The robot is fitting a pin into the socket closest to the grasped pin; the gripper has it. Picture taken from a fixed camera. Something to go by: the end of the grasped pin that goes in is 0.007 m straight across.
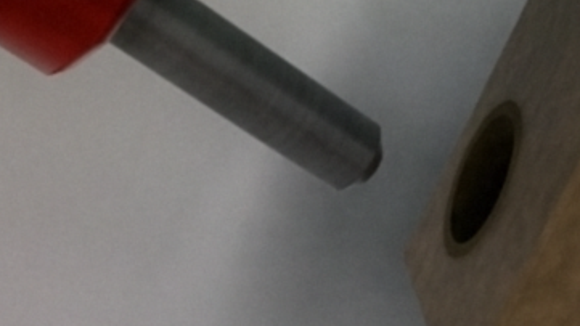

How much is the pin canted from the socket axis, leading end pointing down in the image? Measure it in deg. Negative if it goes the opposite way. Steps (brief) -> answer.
Leading end at (368, 165)
20 mm back along its center line: (184, 41)
If it were straight, that would be at (153, 83)
The difference has a component of 50.3 px up in the image
At about 12.02 px/mm, that's 50.3 / 12.02 = 4.2 mm
Its back end leans asin(4.2 / 20) = 12° that way, so its leading end points down in the image
Answer: 12
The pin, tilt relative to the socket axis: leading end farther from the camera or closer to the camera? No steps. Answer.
Farther
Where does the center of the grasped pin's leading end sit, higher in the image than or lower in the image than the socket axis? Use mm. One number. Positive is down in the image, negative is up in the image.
2.4
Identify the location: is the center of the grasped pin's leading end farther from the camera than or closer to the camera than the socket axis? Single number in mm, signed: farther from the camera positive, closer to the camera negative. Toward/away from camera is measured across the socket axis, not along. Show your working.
Leading end at (368, 165), socket at (481, 179)
Gap along the axis ≈ 8.8 mm
Pushed straight in, it lands at (457, 199)
Its miss has a component of 14.9 px farther from the camera
Scale that way ≈ 3.59 px/mm
Offset = 14.9 / 3.59 = 4.2 mm
Answer: 4.2
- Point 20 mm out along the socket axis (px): (270, 97)
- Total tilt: 15 deg
